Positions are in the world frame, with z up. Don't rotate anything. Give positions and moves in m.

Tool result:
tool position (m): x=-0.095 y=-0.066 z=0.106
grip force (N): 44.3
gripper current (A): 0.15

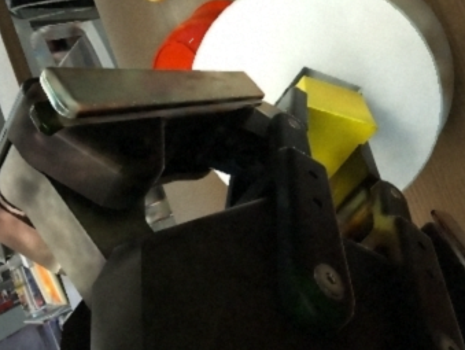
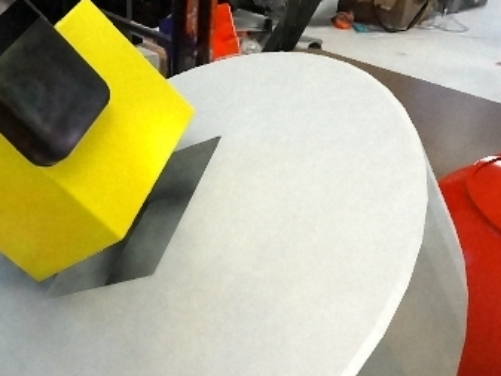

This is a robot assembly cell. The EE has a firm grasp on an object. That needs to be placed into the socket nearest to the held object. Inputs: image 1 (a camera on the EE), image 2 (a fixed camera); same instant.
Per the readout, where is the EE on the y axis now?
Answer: -0.066

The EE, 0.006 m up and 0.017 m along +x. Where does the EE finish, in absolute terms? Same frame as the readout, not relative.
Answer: x=-0.078 y=-0.066 z=0.112
